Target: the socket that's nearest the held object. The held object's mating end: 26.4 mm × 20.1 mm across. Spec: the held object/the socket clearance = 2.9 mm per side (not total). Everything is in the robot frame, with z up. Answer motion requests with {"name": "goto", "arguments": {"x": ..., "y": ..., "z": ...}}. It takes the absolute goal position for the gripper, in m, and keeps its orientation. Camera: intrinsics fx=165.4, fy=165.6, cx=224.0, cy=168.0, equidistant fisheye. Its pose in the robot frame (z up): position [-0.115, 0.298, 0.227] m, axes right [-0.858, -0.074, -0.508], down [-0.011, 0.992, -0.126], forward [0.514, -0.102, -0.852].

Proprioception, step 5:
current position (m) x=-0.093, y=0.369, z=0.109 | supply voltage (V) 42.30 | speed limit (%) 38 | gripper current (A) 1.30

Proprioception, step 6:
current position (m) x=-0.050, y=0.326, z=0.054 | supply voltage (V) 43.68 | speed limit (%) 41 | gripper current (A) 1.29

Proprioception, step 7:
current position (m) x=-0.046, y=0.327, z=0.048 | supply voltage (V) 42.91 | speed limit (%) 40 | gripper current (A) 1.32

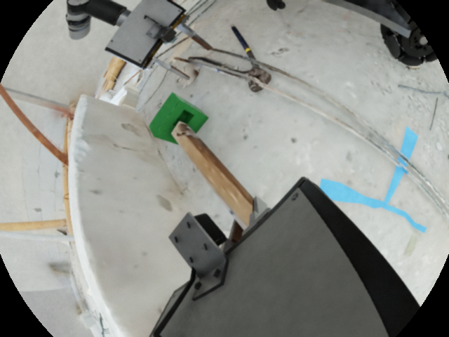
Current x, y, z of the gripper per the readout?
x=-0.046, y=0.327, z=0.048

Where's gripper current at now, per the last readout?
1.32 A

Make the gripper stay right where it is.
{"name": "goto", "arguments": {"x": -0.046, "y": 0.327, "z": 0.048}}
